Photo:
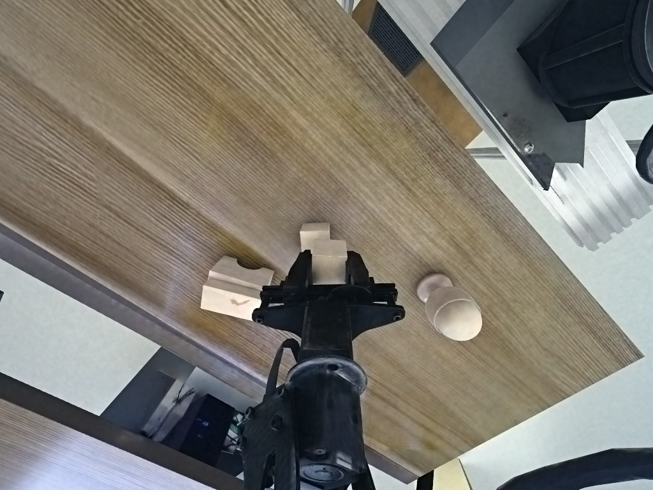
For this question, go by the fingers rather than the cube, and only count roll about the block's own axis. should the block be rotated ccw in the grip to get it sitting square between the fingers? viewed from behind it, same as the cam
yes

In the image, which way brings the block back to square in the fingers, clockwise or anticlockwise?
anticlockwise

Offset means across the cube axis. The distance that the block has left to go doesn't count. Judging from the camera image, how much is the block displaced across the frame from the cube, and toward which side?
14.5 mm toward the right

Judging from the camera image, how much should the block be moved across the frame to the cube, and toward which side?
14.5 mm toward the left

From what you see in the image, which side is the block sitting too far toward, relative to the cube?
The right

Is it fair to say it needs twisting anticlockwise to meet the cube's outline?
Yes

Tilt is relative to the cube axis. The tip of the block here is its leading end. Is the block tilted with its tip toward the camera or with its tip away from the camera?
It's tilted 8° with its tip toward the camera.

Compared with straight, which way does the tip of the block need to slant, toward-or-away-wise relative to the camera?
Away from the camera

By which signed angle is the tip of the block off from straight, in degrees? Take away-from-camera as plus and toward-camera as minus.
-8°
